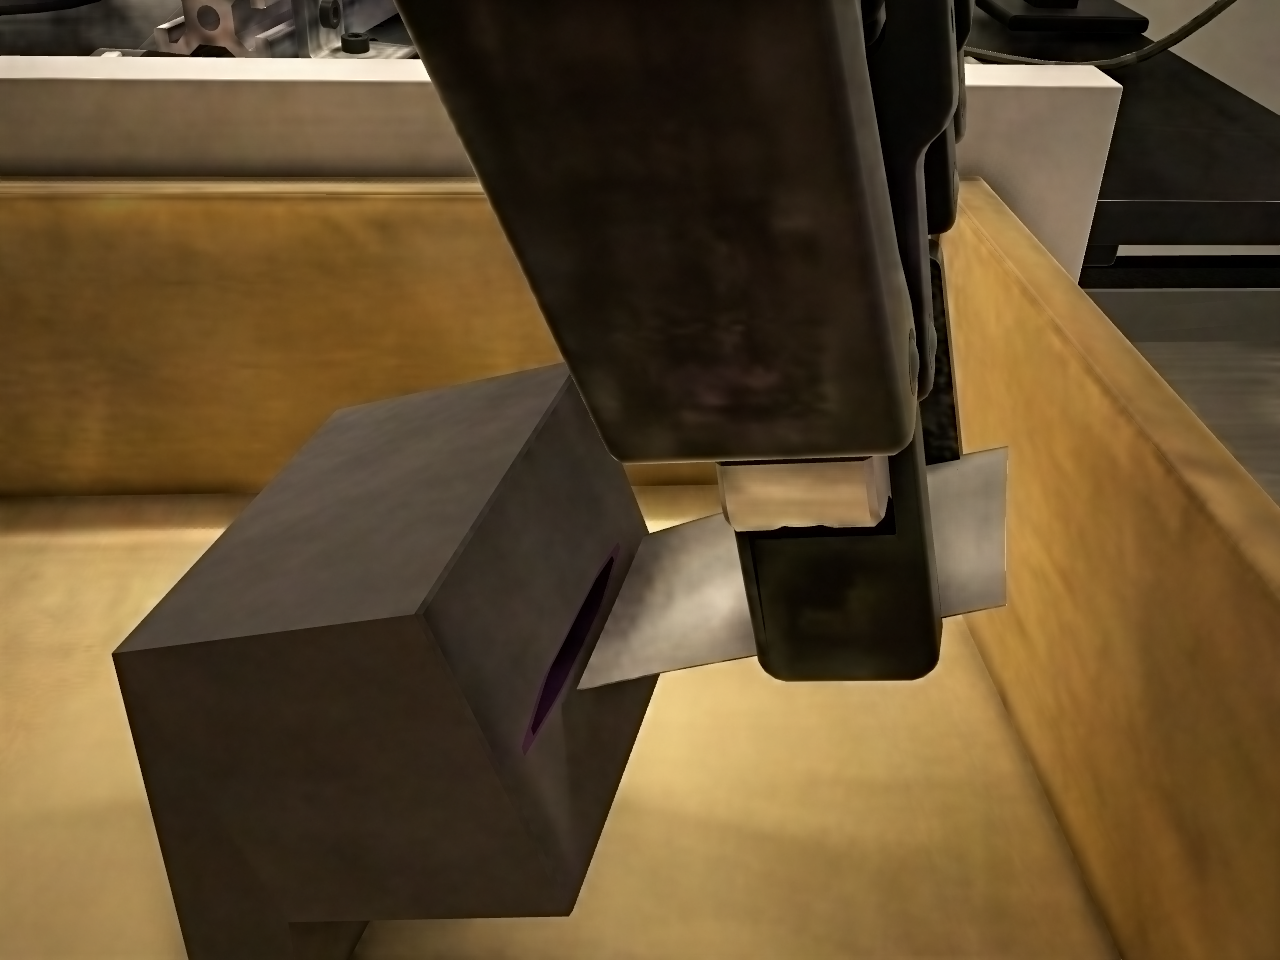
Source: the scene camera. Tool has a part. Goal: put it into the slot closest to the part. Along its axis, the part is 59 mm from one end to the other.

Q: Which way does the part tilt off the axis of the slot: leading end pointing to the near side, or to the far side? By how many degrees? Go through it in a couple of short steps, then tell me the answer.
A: Leading end at [610, 607]
50 mm back along its center line: [943, 528]
If it were straight, that would be at [951, 565]
The difference has a component of 1.2 px to the near side
At about 1.3 px/mm, that's 1.2 / 1.3 = 0.9 mm
Its tail end leans asin(0.9 / 50) = 1° that way, so its leading end points to the far side
Final answer: 1 deg to the far side
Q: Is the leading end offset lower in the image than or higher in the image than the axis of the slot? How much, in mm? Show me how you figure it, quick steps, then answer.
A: Leading end at [610, 607], slot at [576, 637]
Gap along the axis ≈ 1.7 mm
Pushed straight in, it lands at [600, 609]
Its miss has a component of 25.5 px toward the top of the picture
Scale that way ≈ 6.96 px/mm
Offset = 25.5 / 6.96 = 3.7 mm
Final answer: 3.7 mm higher
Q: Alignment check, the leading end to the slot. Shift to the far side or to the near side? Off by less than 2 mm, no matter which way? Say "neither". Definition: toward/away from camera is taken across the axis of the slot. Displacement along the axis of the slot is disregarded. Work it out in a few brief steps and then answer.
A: Leading end at [610, 607], slot at [576, 637]
Gap along the axis ≈ 1.7 mm
Pushed straight in, it lands at [600, 609]
Its miss has a component of 26.9 px to the far side
Scale that way ≈ 3.01 px/mm
Offset = 26.9 / 3.01 = 8.9 mm
Final answer: Near side
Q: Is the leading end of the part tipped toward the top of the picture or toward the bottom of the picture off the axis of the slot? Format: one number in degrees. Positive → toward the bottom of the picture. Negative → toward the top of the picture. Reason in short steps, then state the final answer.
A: Leading end at [610, 607]
50 mm back along its center line: [943, 528]
If it were straight, that would be at [951, 565]
The difference has a component of 37.9 px toward the top of the picture
At about 7.59 px/mm, that's 37.9 / 7.59 = 5.0 mm
Its tail end leans asin(5.0 / 50) = 6° that way, so its leading end points toward the bottom of the picture
Final answer: 6
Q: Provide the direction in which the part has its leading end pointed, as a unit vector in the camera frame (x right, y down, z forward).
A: [-0.89, 0.25, 0.39]
